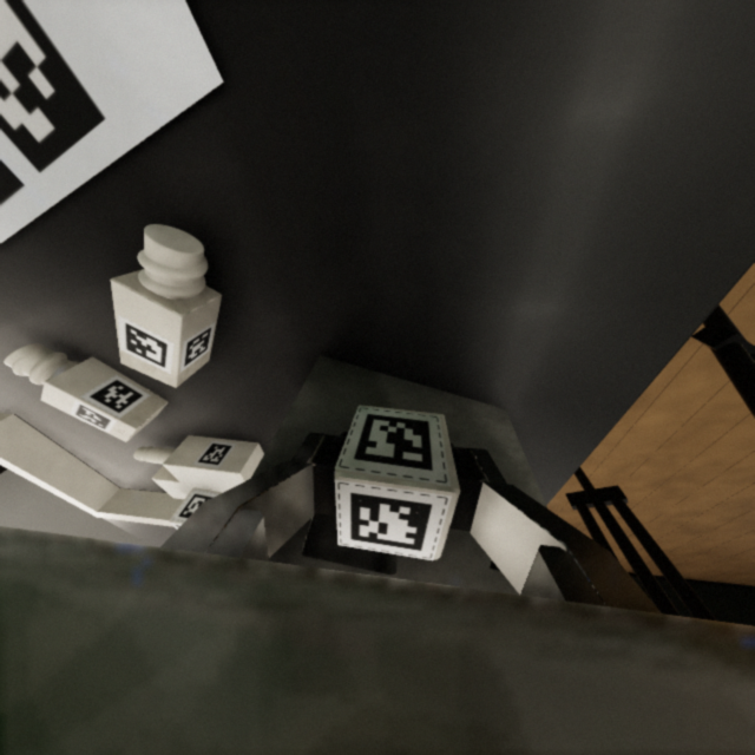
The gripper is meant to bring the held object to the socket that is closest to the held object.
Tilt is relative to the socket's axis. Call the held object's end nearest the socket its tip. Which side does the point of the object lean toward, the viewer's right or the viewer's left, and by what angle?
The viewer's right, 12°
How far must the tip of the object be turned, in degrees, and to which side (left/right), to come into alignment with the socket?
12 degrees, left
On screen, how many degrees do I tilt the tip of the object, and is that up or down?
13°, up
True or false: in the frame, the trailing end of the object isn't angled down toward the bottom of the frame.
True
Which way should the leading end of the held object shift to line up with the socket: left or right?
Left
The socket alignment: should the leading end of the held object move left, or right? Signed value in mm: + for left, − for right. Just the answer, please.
+9
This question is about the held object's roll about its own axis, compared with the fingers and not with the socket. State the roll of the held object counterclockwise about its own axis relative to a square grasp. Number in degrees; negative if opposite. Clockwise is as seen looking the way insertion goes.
-2
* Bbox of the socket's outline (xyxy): [299, 462, 400, 576]
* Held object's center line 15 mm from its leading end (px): (394, 474)
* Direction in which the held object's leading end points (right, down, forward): [-0.05, 0.89, 0.45]
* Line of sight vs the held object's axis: 35 deg
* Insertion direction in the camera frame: [-0.26, 0.74, 0.62]
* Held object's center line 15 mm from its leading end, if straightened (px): (405, 485)
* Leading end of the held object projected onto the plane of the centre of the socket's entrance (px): (381, 518)
